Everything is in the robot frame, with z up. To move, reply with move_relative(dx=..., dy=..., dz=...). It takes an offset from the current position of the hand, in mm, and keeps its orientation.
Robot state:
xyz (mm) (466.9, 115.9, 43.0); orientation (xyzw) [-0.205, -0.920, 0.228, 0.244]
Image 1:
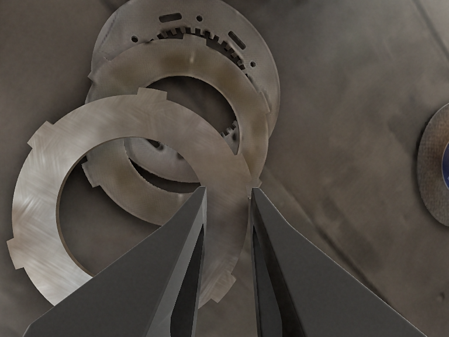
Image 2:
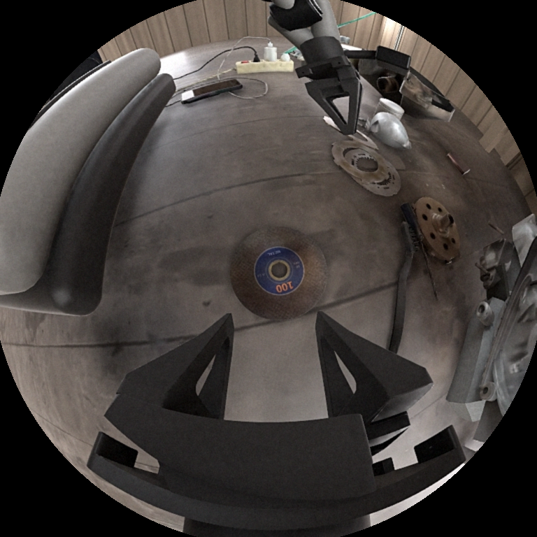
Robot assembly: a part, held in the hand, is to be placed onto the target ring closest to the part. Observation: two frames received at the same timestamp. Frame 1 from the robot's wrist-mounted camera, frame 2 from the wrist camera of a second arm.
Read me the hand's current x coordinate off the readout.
466.9
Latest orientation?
[-0.205, -0.920, 0.228, 0.244]
